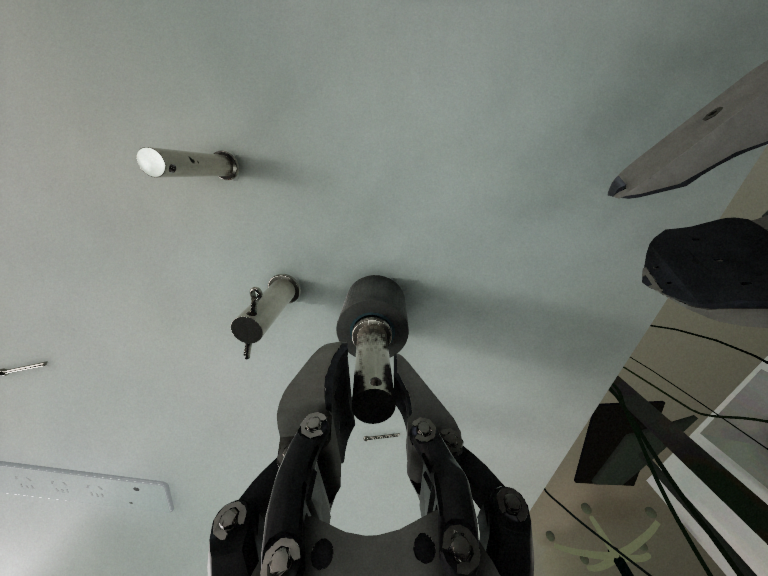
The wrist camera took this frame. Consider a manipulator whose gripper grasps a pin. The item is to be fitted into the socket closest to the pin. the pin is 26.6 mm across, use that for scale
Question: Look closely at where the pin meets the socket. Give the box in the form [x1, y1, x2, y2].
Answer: [310, 300, 470, 460]
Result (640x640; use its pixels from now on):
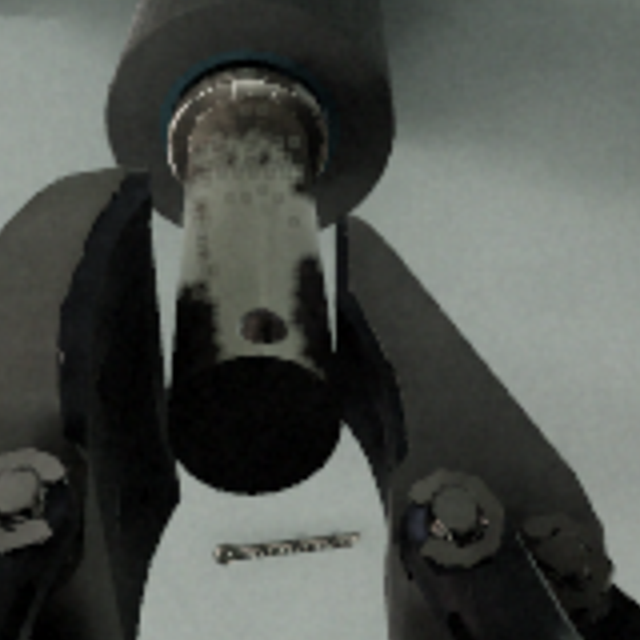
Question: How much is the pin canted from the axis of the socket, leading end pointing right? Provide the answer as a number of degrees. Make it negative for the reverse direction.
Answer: -4
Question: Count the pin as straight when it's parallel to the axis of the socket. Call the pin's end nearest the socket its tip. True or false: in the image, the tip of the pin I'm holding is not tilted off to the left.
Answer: False
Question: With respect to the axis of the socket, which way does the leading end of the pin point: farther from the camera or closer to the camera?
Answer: Farther
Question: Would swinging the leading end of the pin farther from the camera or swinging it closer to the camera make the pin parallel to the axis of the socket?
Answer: Closer
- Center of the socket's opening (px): [249, 129]
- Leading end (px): [247, 138]
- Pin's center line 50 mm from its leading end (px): [252, 338]
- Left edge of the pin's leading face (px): [168, 132]
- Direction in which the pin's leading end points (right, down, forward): [-0.05, -0.33, 0.94]
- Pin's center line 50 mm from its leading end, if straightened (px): [222, 363]
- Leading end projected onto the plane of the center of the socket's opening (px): [249, 120]
